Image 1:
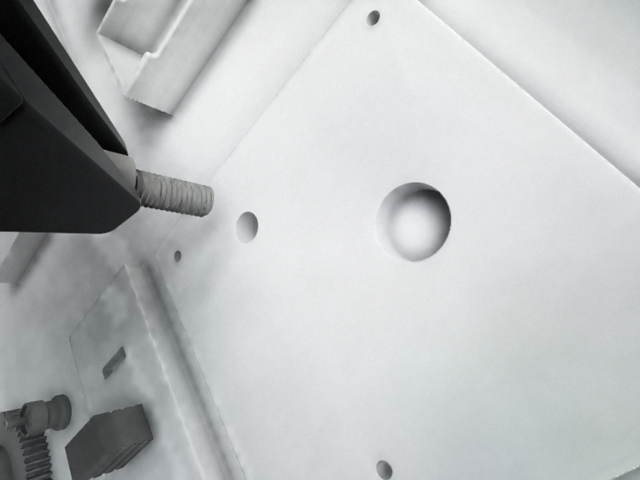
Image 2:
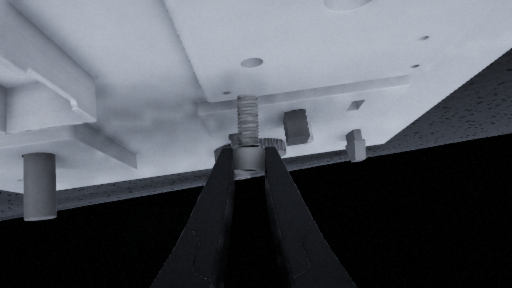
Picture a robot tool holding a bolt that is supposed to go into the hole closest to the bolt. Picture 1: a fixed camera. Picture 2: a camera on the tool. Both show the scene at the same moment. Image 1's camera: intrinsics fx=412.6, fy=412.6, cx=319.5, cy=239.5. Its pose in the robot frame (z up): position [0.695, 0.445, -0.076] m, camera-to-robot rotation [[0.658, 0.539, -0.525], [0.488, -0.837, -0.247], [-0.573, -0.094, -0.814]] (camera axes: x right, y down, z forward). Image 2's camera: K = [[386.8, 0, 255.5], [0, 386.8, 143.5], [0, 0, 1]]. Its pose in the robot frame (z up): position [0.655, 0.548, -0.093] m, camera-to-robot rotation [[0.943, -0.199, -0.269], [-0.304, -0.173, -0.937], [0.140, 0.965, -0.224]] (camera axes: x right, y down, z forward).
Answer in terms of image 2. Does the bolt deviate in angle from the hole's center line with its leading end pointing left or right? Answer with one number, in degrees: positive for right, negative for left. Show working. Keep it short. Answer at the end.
Leading end at [247, 96]
20 mm back along its center line: [248, 148]
If it were straight, that would be at [254, 147]
The difference has a component of 6.1 px left
At about 2.67 px/mm, that's 6.1 / 2.67 = 2.3 mm
Its tail end leans asin(2.3 / 20) = 7° that way, so its leading end points right
Answer: +7
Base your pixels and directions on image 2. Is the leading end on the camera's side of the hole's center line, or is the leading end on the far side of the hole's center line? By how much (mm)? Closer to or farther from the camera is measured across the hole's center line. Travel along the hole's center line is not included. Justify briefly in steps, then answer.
Image 2: leading end at [247, 96], hole at [251, 63]
Image 1: leading end at [205, 201], hole at [246, 227]
Let g be the gap along the axis, d the offset away from image 2's camera, and s the offset to the right in image 2
s ≈ -3.6 mm
In image 2 it looks 12.2 mm out along the axis: 0.91 g + 0.42 d + 0.01 s = 12.2
In image 1 it looks -4.8 mm across the axis (down is positive): 0.76 d + 0.65 s = -4.8
Solving: g = 14.9 mm, d = -3.2 mm
Answer: 3.2 mm to the camera's side
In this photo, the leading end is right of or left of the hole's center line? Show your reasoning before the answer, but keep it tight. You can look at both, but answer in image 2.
Leading end at [247, 96], hole at [251, 63]
Gap along the axis ≈ 14.9 mm
Pushed straight in, it lands at [242, 61]
Its miss has a component of 9.2 px left
Scale that way ≈ 2.53 px/mm
Offset = 9.2 / 2.53 = 3.6 mm
Answer: left
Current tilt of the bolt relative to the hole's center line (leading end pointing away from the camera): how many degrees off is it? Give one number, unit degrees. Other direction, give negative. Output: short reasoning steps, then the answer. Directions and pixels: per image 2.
Leading end at [247, 96]
20 mm back along its center line: [248, 148]
If it were straight, that would be at [254, 147]
The difference has a component of 1.1 px away from the camera
At about 0.58 px/mm, that's 1.1 / 0.58 = 1.9 mm
Its tail end leans asin(1.9 / 20) = 5° that way, so its leading end points towards the camera
Answer: -5
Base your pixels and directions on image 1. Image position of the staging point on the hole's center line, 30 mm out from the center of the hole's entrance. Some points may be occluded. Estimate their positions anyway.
[150, 211]
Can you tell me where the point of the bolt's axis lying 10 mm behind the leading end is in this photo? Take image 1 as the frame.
[168, 194]
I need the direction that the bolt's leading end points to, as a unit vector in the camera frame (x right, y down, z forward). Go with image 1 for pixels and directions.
[0.69, 0.11, 0.72]
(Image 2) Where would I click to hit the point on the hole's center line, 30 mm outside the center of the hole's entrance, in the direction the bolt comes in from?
[262, 135]
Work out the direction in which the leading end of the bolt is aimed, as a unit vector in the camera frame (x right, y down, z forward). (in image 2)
[-0.03, -0.99, 0.13]
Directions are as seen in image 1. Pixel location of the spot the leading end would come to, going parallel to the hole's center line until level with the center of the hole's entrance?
[247, 210]
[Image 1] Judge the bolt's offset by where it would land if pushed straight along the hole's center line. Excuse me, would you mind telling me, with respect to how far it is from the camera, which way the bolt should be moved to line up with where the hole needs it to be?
Nearer the camera
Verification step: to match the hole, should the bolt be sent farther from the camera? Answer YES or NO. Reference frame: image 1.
NO
